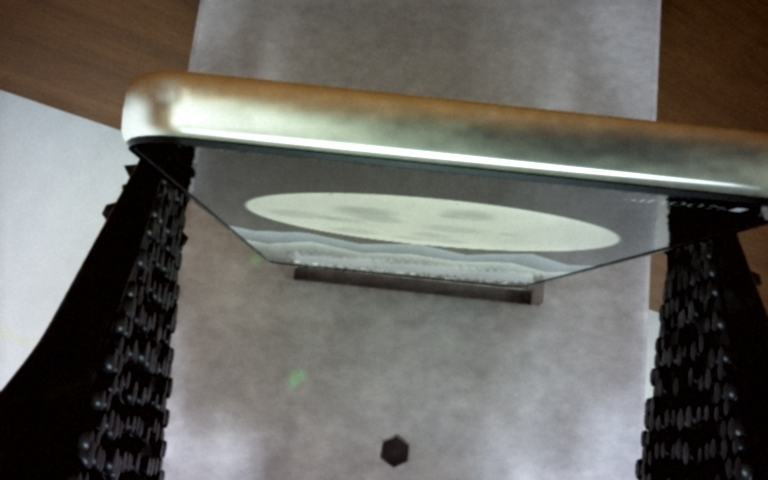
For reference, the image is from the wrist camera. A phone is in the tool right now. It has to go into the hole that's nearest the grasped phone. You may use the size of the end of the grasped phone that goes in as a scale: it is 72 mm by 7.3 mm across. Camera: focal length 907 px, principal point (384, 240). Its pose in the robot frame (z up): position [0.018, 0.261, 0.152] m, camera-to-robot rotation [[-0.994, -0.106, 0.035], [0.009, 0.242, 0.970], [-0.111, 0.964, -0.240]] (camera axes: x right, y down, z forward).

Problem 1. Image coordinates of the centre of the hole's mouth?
(413, 276)

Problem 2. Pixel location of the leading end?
(395, 262)

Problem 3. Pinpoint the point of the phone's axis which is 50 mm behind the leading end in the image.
(406, 246)

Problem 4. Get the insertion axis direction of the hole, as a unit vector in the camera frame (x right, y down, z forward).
[0.01, 0.24, 0.97]

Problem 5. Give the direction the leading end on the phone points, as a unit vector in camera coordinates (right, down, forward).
[-0.04, 0.10, 0.99]

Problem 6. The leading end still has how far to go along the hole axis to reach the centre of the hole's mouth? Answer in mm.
Unclear from nearly end-on: roughly 0 to 8 mm. A look from the side would help.

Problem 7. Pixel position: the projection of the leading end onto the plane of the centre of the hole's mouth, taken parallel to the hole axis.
(395, 266)

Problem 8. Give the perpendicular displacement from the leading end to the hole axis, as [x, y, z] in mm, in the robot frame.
[-5.3, 0.0, 2.5]

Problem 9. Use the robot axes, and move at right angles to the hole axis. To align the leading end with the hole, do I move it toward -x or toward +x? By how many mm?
-x, 5.3 mm

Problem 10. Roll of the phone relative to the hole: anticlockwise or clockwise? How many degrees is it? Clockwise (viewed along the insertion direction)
Anticlockwise, 1°

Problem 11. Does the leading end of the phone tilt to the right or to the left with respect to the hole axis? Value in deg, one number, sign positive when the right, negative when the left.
-3

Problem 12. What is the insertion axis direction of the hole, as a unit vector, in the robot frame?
[0.00, 1.00, 0.00]

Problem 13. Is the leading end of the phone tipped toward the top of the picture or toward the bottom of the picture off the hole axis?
Up

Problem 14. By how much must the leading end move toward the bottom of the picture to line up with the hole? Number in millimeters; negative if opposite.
3.1

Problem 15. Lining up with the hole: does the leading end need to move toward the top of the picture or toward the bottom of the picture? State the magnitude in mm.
Down, 3.1 mm

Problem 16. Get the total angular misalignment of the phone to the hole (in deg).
9°
